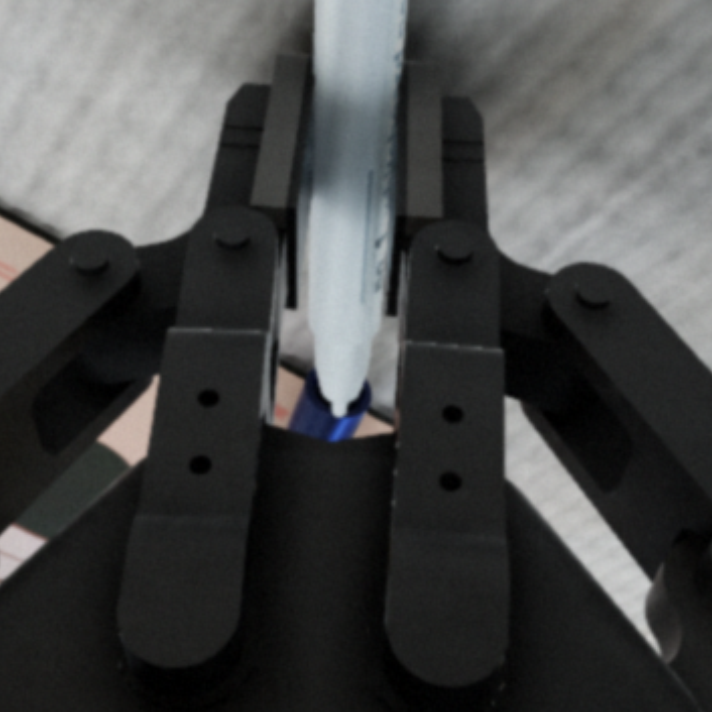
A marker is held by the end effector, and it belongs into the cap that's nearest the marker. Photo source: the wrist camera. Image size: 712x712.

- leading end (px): (339, 411)
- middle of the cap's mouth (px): (339, 388)
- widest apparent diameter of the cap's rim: 55 px
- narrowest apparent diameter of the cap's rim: 42 px
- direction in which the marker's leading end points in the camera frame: [-0.04, 0.71, 0.71]
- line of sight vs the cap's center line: 40°
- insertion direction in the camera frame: [-0.27, 0.63, 0.73]
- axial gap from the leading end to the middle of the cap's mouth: 0.003 m
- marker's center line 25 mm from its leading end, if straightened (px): (374, 336)
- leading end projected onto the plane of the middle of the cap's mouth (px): (335, 419)
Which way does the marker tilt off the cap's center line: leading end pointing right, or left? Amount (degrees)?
right, 14°
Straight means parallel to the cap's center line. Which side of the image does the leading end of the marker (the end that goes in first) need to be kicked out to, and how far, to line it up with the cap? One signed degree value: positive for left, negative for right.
14°
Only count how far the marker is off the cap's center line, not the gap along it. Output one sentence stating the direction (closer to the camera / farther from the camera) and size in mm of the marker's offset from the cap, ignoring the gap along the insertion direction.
The marker is 8 mm closer to the camera.
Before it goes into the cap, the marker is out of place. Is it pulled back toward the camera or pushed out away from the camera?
Pulled back
